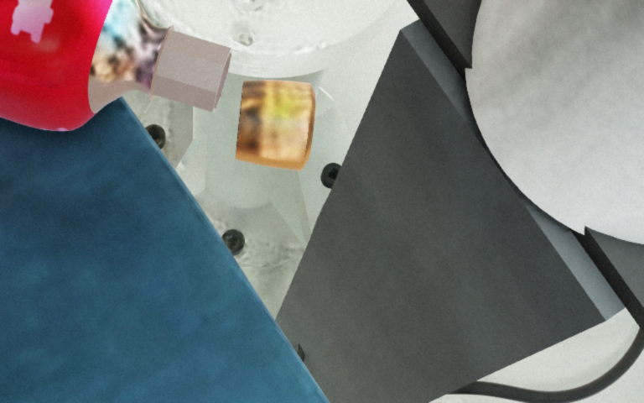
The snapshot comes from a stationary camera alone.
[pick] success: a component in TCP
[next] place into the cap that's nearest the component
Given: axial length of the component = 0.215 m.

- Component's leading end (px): [223, 80]
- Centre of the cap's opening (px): [239, 119]
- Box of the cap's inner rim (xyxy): [235, 82, 243, 157]
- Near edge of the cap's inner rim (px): [239, 120]
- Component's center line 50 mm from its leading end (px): [85, 39]
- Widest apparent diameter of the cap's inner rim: 75 px
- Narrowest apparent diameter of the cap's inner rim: 1 px
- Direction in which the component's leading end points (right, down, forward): [0.96, 0.29, 0.04]
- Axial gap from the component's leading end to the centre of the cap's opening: 7 mm
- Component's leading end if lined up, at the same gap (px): [219, 117]
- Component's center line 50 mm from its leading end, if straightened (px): [78, 64]
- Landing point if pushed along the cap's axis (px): [243, 83]
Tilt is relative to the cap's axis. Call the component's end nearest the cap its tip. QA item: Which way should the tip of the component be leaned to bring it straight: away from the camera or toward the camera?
The tip should be leaned 4.2° away from the camera.
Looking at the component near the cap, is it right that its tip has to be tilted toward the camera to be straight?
No
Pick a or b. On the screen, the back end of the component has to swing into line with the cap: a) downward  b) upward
a
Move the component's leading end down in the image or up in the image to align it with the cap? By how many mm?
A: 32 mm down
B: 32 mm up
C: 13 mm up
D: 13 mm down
D
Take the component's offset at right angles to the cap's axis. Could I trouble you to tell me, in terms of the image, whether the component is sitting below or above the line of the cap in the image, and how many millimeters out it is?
Above, 13 mm
